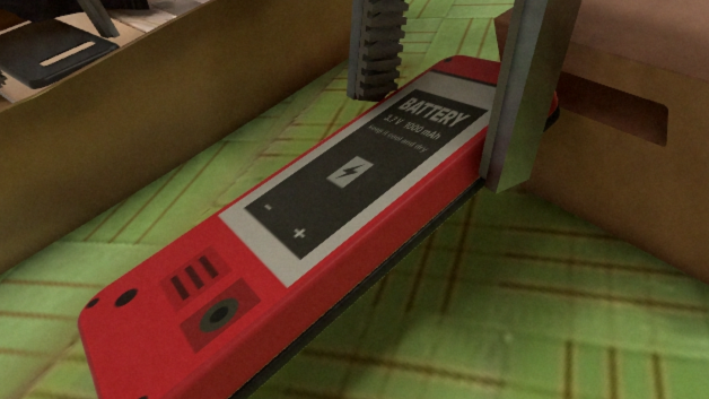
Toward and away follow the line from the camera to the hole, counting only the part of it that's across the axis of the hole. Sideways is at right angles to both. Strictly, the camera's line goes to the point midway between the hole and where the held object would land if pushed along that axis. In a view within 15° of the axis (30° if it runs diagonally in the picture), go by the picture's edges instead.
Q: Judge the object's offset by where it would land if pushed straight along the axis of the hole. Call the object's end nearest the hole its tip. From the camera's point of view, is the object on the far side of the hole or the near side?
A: The far side
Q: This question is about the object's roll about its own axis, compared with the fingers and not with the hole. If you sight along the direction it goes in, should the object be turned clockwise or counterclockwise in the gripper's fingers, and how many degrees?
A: Clockwise, 14 degrees
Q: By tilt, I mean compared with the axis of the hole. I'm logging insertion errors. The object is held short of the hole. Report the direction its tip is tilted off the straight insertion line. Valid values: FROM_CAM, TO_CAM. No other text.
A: TO_CAM
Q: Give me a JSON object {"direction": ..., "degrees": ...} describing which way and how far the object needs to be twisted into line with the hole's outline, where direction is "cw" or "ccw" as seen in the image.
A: {"direction": "cw", "degrees": 9}
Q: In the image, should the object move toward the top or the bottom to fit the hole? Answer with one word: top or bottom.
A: bottom
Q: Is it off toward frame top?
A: Yes
